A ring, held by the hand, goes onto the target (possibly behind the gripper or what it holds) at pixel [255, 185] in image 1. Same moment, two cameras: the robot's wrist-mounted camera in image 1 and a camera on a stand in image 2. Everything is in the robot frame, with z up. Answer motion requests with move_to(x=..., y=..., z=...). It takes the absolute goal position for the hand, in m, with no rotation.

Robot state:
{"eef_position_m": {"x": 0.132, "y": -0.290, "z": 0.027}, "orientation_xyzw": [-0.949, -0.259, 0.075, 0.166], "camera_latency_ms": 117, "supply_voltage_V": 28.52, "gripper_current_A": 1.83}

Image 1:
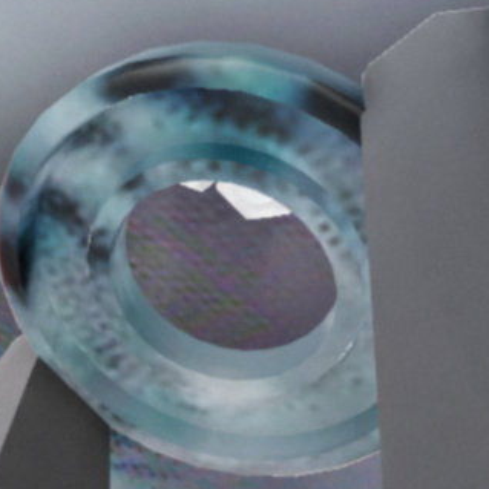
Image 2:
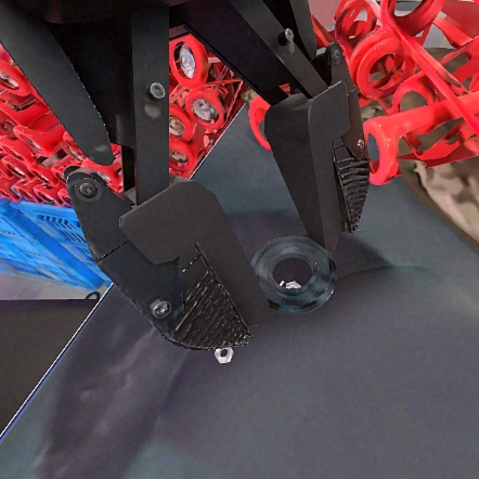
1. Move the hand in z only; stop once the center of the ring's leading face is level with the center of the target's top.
move_to(x=0.132, y=-0.290, z=0.015)
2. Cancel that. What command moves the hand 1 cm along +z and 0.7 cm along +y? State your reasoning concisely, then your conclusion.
Now at {"x": 0.132, "y": -0.290, "z": 0.027}
Move by {"x": 0.000, "y": 0.007, "z": 0.010}
x: 0.132 + 0.000 = 0.132
y: -0.290 + 0.007 = -0.283
z: 0.027 + 0.010 = 0.037
Final answer: move_to(x=0.132, y=-0.283, z=0.037)
